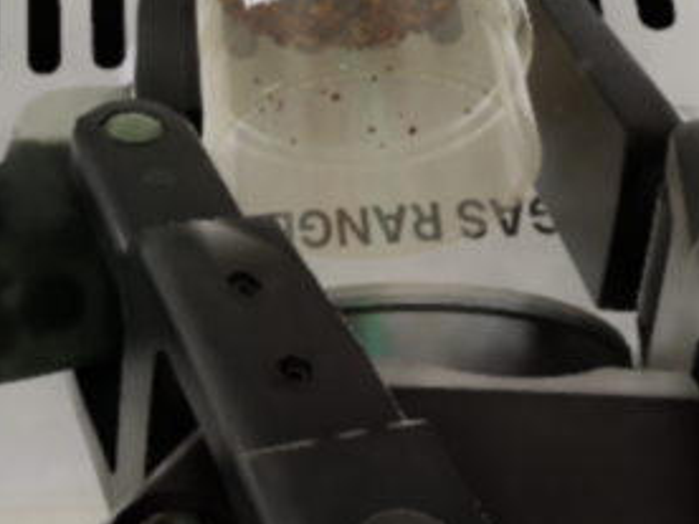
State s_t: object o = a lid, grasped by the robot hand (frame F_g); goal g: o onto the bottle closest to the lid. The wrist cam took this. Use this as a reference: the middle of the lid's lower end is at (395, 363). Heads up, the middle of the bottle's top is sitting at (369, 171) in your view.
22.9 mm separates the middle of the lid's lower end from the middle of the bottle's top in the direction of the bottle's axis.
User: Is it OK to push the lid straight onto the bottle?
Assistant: No. Tilt the lid's rear end 9° to the near side, pivoting on its leading end. Then guide it straight on.
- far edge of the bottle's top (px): (380, 261)
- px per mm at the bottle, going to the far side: 5.0
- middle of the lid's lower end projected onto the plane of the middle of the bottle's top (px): (371, 171)
